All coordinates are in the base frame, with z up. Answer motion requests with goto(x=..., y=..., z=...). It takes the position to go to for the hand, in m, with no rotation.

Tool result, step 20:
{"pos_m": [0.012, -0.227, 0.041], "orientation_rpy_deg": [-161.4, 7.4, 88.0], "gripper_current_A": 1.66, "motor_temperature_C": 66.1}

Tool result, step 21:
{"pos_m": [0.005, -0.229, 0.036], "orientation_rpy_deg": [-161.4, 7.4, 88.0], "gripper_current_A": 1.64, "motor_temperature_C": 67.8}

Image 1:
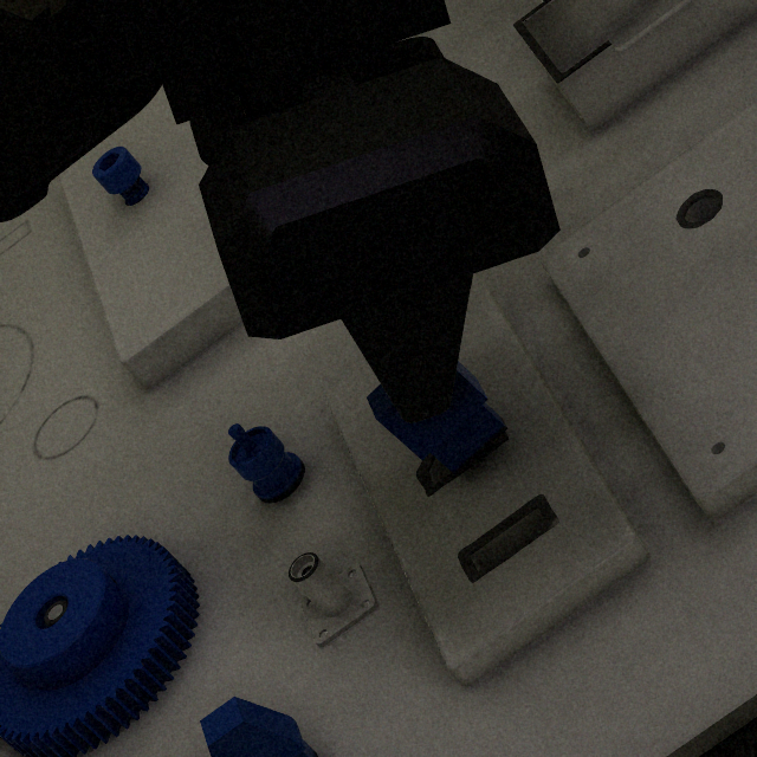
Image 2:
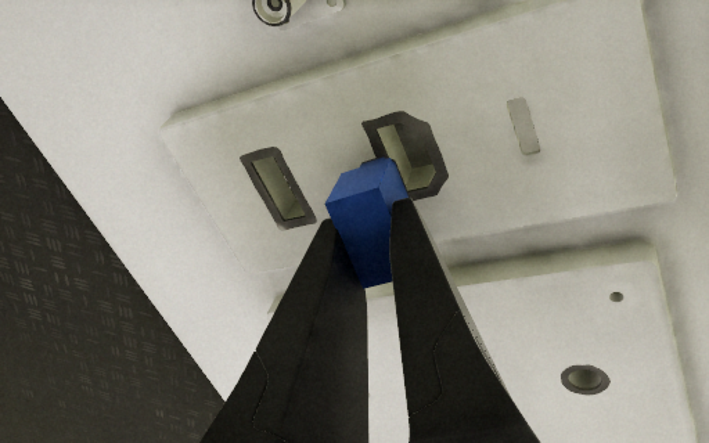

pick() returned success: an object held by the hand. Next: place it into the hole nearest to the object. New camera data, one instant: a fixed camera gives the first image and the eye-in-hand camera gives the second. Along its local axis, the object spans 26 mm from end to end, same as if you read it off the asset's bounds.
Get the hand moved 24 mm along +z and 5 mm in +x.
goto(x=0.010, y=-0.229, z=0.060)
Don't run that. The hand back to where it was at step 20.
goto(x=0.012, y=-0.227, z=0.041)
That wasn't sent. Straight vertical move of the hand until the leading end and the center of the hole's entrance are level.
goto(x=0.005, y=-0.229, z=0.033)
